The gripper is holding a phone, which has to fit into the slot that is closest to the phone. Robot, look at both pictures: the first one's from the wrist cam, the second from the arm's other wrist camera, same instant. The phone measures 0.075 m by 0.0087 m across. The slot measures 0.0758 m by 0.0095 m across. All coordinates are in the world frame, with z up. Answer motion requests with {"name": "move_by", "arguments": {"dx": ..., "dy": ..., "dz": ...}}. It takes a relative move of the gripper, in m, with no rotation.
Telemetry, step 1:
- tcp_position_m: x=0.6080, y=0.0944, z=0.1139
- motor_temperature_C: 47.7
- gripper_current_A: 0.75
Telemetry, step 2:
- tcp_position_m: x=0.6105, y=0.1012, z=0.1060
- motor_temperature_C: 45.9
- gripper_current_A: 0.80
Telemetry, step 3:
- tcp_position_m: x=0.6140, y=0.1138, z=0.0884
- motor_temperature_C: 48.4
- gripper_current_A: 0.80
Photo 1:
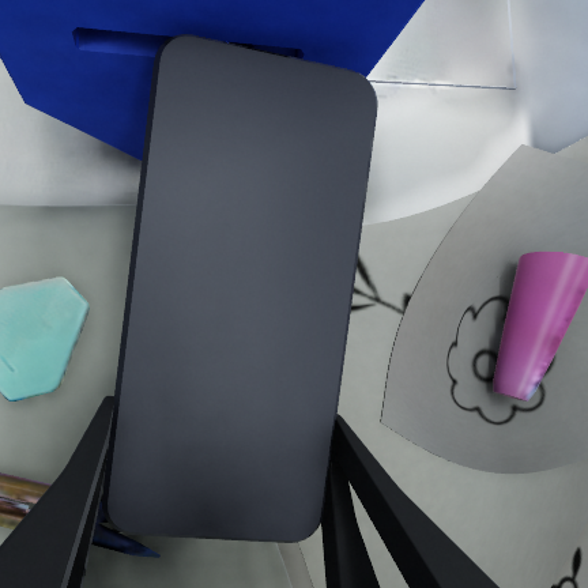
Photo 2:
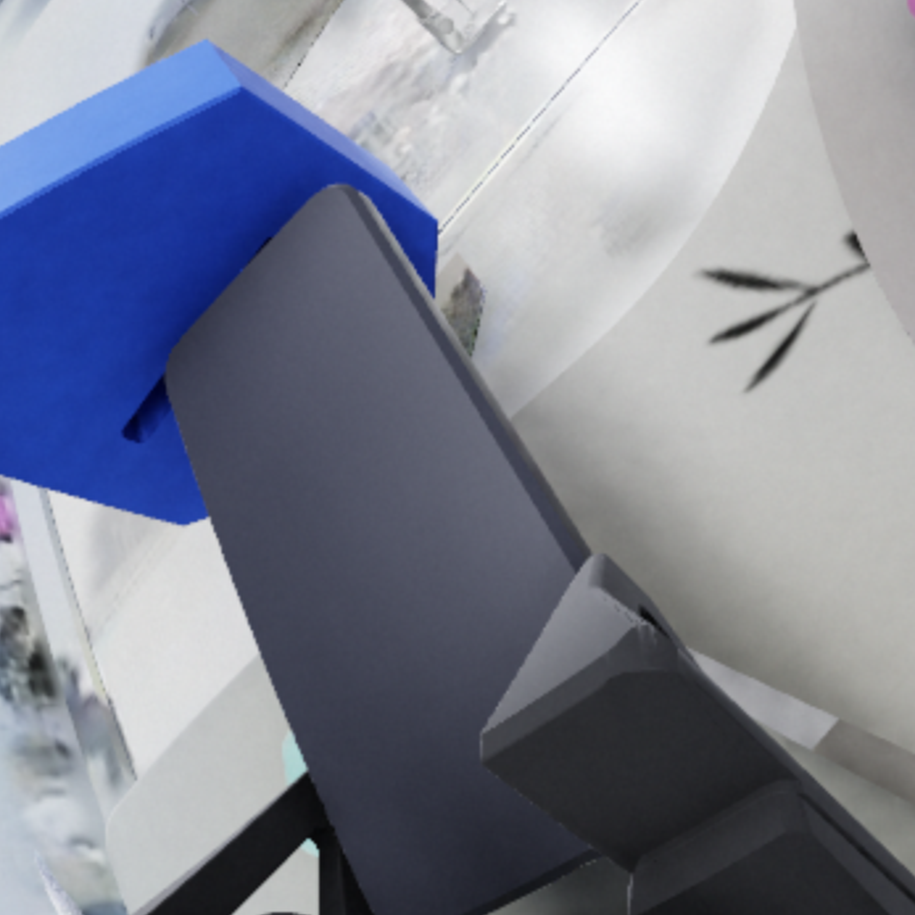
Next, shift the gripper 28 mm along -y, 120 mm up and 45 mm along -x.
{"name": "move_by", "arguments": {"dx": -0.0450, "dy": -0.0280, "dz": 0.1200}}
